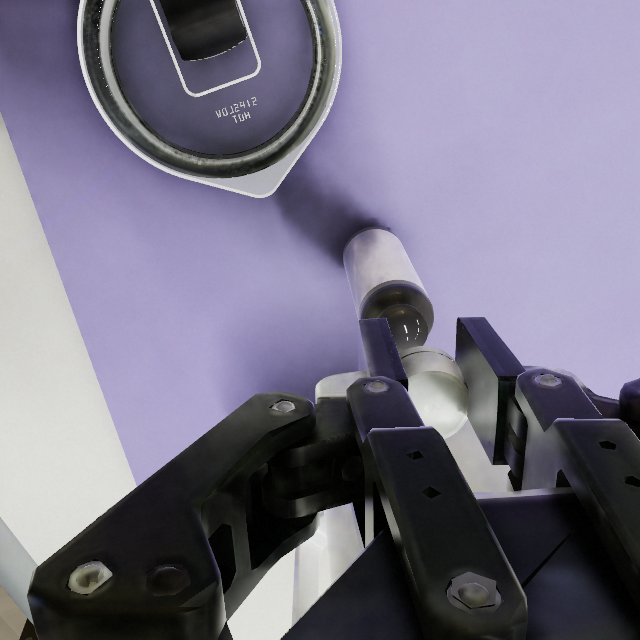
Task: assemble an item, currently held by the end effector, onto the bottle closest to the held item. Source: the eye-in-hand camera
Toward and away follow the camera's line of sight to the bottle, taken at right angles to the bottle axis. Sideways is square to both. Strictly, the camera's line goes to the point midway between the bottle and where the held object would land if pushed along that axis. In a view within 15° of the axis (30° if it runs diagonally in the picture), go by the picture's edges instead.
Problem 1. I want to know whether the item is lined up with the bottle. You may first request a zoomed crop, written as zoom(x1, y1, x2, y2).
zoom(320, 230, 510, 420)
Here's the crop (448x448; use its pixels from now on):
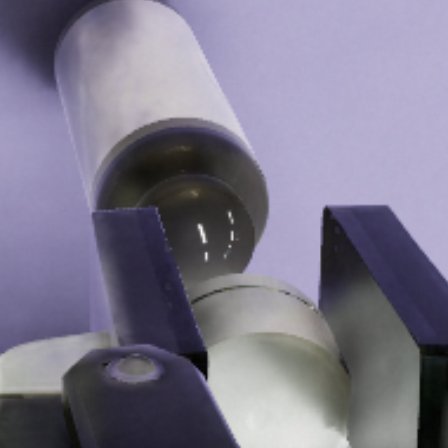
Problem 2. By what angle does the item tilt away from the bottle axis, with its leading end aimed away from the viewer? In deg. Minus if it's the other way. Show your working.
If it were straight, the item would be seen about 34° from end-on
It's seen about 31° from end-on
Its rear end leans 34 - 31 = 3° toward the viewer, so its leading end points away from the viewer
Final answer: 3
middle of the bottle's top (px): (194, 244)
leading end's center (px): (236, 358)
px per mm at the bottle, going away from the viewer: 6.6
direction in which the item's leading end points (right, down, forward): [-0.04, -0.40, 0.92]
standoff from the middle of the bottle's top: 30.2 mm
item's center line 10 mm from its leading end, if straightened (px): (254, 408)
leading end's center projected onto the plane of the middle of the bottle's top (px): (190, 234)
